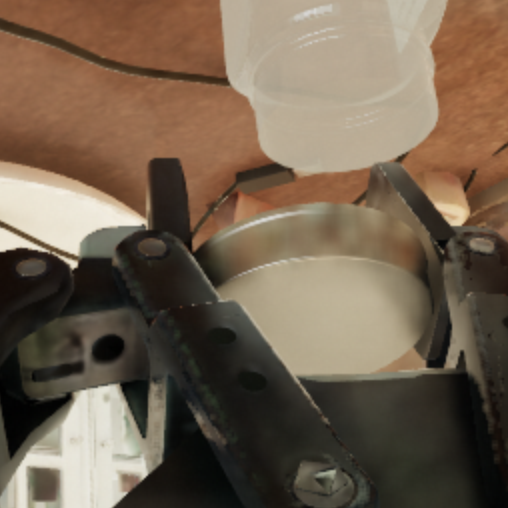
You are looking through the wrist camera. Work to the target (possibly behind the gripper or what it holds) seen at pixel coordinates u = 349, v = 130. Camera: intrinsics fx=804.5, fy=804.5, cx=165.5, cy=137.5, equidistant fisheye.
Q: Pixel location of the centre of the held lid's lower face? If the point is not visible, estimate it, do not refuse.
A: (302, 282)
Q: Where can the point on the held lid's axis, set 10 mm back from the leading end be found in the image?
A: (309, 329)
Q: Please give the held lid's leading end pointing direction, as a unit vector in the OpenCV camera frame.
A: [-0.01, -0.70, 0.71]
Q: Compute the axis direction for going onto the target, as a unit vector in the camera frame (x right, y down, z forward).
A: [-0.05, -0.87, 0.50]
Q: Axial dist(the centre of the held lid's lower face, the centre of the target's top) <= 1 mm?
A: No
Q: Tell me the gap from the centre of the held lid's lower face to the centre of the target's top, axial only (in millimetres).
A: 31 mm
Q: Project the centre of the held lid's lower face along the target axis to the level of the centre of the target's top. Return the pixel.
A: (283, 134)
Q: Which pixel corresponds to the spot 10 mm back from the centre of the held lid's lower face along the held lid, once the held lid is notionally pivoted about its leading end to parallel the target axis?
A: (309, 336)
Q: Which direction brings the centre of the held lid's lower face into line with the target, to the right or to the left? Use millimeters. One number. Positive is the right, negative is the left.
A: +13
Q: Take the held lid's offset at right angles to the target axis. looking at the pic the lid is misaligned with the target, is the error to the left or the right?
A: to the left
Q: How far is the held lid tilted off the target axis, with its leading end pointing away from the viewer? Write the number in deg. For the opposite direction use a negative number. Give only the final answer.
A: +15
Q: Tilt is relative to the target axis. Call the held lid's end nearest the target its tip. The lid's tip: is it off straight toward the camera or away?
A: Away, by 15°.
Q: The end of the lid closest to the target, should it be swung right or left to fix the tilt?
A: It should be swung right.
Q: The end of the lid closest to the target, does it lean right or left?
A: It leans left.
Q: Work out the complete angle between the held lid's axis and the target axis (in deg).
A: 15°
